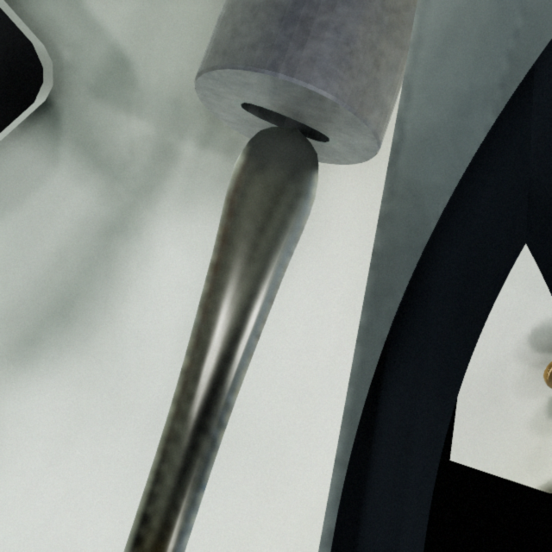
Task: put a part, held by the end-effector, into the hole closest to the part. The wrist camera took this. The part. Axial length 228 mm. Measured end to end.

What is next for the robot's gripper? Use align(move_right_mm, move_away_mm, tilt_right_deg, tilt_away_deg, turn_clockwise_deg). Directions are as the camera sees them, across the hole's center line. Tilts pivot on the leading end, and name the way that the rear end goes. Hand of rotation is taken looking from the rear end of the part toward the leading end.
align(-1.7, -0.1, -2, 13, 0)
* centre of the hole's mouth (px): (285, 123)
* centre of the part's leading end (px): (291, 132)
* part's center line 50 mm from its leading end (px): (216, 371)
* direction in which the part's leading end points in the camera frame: [0.27, -0.91, 0.30]
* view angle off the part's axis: 58.1°
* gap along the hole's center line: 1.3 mm
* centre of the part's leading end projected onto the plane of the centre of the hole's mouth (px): (293, 126)
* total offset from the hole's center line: 1.7 mm
